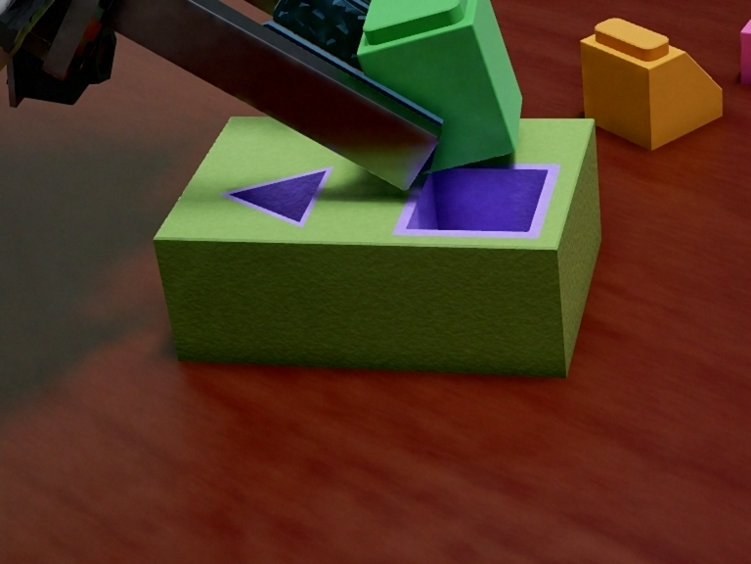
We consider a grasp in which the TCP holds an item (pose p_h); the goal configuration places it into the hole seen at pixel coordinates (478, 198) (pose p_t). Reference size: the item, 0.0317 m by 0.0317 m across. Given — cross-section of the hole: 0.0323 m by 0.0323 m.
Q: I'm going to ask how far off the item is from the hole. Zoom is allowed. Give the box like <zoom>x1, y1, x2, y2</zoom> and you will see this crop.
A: <zoom>230, 0, 650, 420</zoom>
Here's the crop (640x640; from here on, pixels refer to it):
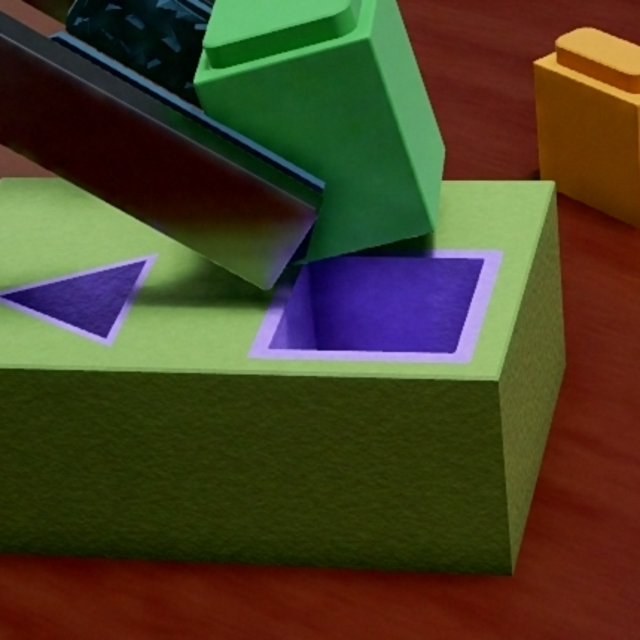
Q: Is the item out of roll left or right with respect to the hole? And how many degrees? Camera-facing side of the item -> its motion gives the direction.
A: 6.5° right
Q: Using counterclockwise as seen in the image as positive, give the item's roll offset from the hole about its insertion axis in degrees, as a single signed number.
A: 6.5
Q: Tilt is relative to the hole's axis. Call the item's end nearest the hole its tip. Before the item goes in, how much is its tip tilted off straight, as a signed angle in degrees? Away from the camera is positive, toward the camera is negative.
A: -1.6°
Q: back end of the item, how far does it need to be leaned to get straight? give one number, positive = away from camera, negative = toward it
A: -1.6°
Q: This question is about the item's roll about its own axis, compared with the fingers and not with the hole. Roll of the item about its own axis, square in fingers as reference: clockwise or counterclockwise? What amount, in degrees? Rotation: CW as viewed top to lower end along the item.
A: 6.2° counterclockwise
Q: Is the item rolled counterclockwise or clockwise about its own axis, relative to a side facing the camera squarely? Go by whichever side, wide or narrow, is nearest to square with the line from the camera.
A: Clockwise
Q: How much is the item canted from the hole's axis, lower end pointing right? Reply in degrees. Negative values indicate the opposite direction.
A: 12.4
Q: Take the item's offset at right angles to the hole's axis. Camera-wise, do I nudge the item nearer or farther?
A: nearer
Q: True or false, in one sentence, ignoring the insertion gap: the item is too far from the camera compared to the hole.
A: True, it is too far from the camera.
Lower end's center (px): [356, 210]
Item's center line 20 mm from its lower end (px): [322, 113]
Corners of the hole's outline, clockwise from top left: [306, 256], [485, 258], [455, 353], [267, 349]
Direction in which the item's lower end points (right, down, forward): [0.33, 0.81, 0.48]
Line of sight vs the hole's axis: 60.3°
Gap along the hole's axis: 0.58 cm
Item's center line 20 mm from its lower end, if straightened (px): [346, 109]
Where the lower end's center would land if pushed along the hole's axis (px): [359, 238]
